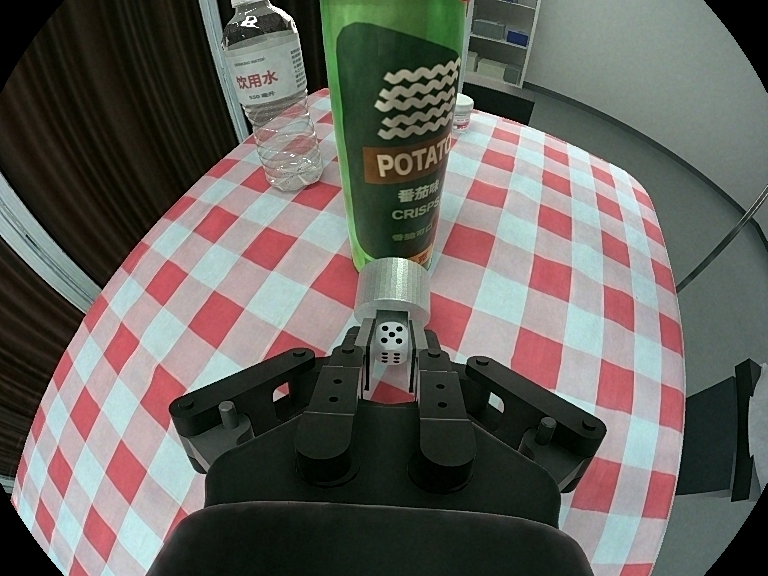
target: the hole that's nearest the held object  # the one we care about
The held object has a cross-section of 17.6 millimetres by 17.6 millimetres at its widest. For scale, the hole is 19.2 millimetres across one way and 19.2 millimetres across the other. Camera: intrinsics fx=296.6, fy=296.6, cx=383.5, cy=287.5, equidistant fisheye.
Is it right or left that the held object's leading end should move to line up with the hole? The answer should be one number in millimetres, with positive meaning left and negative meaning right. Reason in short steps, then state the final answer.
Leading end at (392, 330), hole at (391, 318)
Gap along the axis ≈ 6.3 mm
Pushed straight in, it lands at (392, 319)
Its miss has a component of 1.3 px right
Scale that way ≈ 1.78 px/mm
Offset = 1.3 / 1.78 = 0.7 mm
Final answer: 0.7
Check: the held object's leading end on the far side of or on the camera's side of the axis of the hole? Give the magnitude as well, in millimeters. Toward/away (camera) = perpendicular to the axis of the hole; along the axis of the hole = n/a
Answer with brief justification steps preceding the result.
Leading end at (392, 330), hole at (391, 318)
Gap along the axis ≈ 6.3 mm
Pushed straight in, it lands at (392, 319)
Its miss has a component of 1.4 px away from the camera
Scale that way ≈ 0.79 px/mm
Offset = 1.4 / 0.79 = 1.8 mm
Final answer: Far side, 1.8 mm
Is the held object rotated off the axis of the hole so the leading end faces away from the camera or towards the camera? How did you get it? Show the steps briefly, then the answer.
If it were straight, the held object would be seen about 66° from end-on
It's seen about 56° from end-on
Its back end leans 66 - 56 = 10° towards the camera, so its leading end points away from the camera
Final answer: Away
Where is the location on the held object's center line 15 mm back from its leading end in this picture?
(390, 353)
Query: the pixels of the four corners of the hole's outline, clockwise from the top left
(374, 309), (410, 311), (407, 326), (375, 324)
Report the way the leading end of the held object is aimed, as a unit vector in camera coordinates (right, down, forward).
[0.06, -0.74, 0.67]
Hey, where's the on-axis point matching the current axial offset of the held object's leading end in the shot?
(391, 328)
